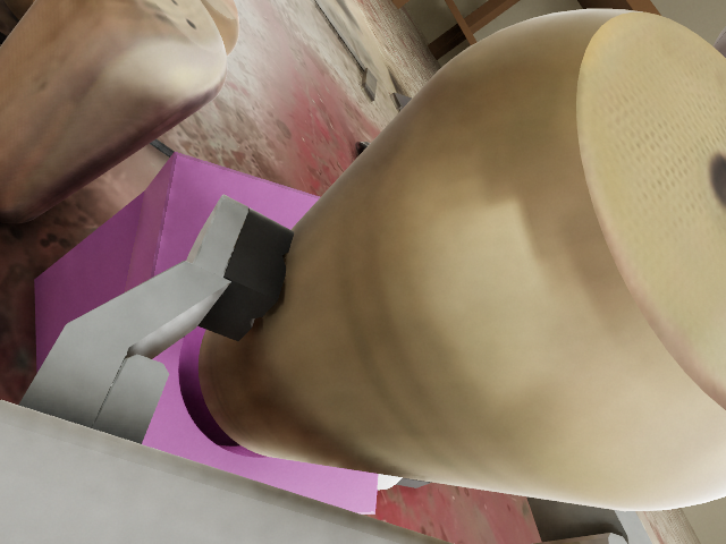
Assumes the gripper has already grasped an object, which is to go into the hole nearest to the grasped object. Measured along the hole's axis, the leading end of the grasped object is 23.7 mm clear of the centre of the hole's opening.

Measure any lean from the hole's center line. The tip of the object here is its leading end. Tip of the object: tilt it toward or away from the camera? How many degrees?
Toward, 4°
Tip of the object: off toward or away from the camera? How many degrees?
Away, 4°
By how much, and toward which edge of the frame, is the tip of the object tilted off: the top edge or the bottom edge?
8° toward the bottom edge
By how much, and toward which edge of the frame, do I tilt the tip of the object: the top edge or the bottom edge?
8° toward the top edge
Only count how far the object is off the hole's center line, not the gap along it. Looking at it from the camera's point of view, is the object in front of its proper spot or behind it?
front
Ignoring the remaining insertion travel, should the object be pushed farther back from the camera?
Yes.
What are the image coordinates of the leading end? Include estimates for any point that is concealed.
(289, 364)
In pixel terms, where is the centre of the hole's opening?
(270, 365)
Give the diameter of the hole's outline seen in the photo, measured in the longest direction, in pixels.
180 px
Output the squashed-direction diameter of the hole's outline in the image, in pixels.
167 px
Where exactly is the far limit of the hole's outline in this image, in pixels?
(346, 367)
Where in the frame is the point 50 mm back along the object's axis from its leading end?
(366, 336)
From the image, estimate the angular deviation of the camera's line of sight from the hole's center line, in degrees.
23 deg
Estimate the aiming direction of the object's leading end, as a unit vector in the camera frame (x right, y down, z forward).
[-0.48, 0.28, 0.83]
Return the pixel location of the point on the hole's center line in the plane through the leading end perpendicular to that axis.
(299, 366)
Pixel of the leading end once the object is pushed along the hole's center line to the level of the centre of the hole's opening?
(260, 364)
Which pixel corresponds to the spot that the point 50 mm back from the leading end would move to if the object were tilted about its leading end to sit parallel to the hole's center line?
(378, 367)
